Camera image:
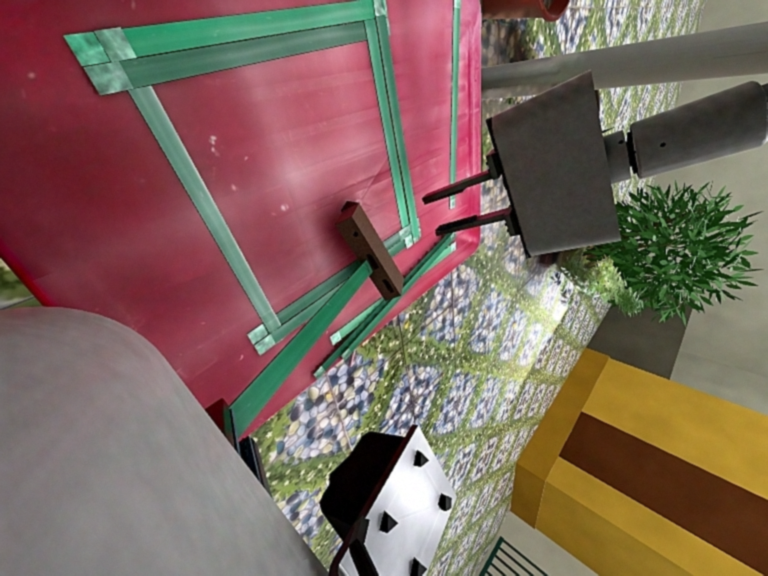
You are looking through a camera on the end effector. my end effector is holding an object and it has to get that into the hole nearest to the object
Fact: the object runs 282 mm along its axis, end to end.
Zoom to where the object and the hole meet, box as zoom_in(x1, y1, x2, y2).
zoom_in(330, 220, 430, 320)
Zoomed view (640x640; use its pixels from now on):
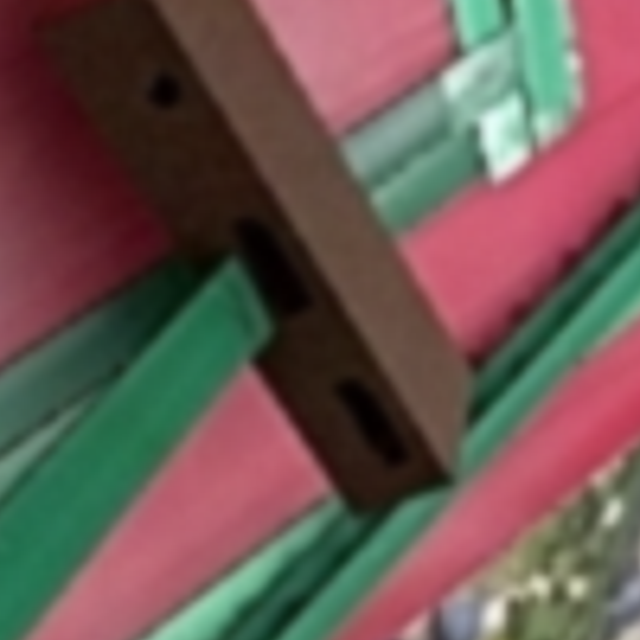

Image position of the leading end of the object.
[252, 293]

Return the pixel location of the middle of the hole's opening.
[273, 264]

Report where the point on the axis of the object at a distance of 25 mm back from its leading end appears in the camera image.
[207, 345]

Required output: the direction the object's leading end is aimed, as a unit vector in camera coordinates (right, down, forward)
[0.26, -0.40, 0.88]

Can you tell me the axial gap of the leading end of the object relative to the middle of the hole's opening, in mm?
2.1

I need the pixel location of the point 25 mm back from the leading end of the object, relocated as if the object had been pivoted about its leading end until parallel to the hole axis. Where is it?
[226, 374]

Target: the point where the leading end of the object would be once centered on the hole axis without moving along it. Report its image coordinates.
[271, 271]

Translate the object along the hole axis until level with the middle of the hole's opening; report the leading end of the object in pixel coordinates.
[255, 286]

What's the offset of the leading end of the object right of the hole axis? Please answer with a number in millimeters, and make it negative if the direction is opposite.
-2.0

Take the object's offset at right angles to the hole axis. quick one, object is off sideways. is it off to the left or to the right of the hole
to the left

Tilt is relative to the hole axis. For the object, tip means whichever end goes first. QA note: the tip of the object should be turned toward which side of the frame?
Left

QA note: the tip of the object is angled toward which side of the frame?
Right

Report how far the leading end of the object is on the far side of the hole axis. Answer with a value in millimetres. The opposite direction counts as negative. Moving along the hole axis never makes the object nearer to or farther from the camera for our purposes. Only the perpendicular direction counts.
5.6

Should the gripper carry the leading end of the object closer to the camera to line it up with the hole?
Yes

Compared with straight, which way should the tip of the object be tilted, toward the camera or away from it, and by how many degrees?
Toward the camera, 10°

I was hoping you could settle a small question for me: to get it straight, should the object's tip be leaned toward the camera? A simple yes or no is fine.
Yes
